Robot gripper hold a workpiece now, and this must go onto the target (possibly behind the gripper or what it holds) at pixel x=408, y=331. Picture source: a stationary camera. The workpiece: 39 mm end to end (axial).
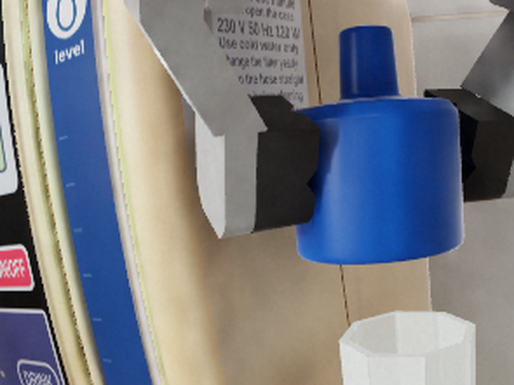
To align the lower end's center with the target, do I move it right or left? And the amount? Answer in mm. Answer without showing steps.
3.9 mm right
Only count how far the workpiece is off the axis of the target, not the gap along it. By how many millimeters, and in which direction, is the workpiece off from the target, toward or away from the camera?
6.7 mm away from the camera
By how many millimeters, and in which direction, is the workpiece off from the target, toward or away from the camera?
6.7 mm away from the camera
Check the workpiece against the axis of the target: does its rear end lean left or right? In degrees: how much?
1° left
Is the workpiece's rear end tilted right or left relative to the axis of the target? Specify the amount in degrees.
1° left
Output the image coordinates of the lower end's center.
(380, 246)
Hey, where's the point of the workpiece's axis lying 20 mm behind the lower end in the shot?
(372, 132)
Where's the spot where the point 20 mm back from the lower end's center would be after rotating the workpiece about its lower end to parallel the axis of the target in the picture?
(373, 132)
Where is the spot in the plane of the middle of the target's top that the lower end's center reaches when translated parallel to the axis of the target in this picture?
(385, 320)
